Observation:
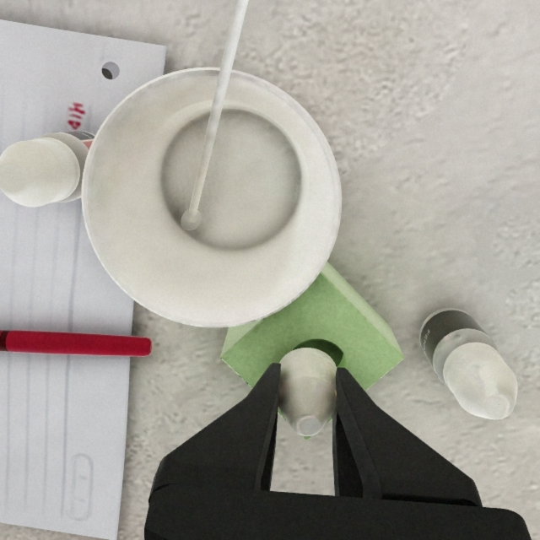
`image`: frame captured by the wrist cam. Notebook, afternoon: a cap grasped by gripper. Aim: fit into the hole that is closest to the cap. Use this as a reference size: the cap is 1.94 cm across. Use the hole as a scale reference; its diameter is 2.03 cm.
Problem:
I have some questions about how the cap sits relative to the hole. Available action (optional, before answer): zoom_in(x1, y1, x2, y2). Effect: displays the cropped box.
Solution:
zoom_in(240, 290, 390, 440)
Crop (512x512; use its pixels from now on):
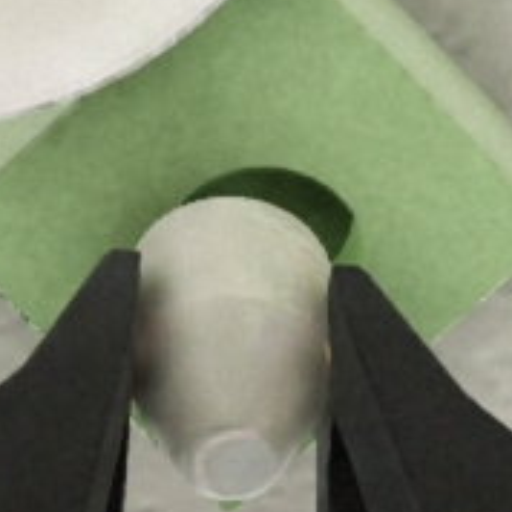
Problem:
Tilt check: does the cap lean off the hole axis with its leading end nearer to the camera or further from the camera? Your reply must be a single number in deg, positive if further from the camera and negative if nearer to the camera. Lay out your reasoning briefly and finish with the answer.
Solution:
If it were straight, the cap would be seen about 24° from end-on
It's seen about 37° from end-on
Its tail end leans 37 - 24 = 13° further from the camera, so its leading end points nearer to the camera
Final answer: -13
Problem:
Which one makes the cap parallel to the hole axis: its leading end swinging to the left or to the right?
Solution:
Left
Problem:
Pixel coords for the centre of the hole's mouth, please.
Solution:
(263, 265)
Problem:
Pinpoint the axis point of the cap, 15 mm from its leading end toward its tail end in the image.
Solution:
(230, 380)
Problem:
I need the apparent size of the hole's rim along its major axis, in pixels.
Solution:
209
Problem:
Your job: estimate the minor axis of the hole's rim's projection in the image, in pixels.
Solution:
194
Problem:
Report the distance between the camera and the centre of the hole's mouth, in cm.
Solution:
20.8 cm
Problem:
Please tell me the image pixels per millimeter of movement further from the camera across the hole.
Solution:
9.6
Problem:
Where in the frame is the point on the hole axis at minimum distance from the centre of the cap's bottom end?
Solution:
(264, 280)
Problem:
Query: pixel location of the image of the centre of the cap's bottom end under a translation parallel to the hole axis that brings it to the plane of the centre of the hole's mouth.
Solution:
(228, 263)
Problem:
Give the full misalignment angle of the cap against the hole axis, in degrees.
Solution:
13
